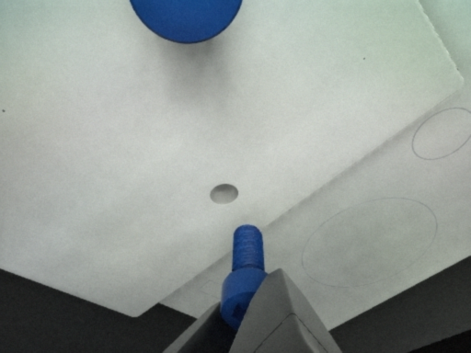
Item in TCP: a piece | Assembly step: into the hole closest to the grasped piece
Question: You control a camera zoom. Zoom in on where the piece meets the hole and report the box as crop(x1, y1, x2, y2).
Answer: crop(40, 83, 310, 353)
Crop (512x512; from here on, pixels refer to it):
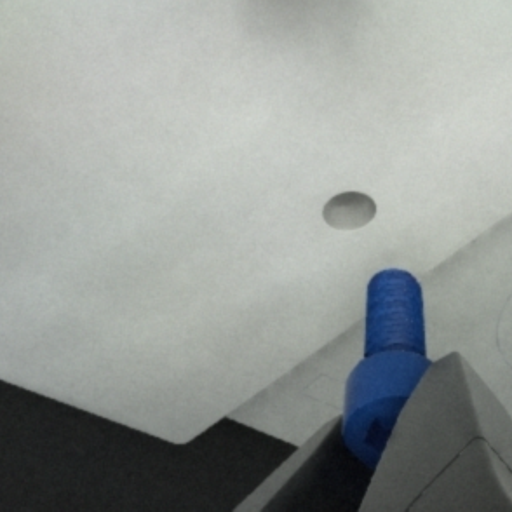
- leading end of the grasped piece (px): (394, 290)
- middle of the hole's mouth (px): (349, 212)
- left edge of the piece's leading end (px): (366, 293)
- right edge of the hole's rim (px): (375, 207)
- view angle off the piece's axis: 36.7°
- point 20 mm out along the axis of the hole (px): (364, 303)
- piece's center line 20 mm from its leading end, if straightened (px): (418, 408)
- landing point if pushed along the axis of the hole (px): (376, 199)

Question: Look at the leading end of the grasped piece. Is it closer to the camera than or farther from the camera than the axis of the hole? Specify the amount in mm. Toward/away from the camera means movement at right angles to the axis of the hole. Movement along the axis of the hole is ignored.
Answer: closer, 1.8 mm

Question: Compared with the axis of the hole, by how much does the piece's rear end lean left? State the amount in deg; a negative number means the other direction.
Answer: 6.1

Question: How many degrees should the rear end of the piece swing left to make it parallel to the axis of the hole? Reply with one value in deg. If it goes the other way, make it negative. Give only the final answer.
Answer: -6.1

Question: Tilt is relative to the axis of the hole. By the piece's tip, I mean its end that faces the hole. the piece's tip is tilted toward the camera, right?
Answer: no
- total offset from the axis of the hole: 5.1 mm
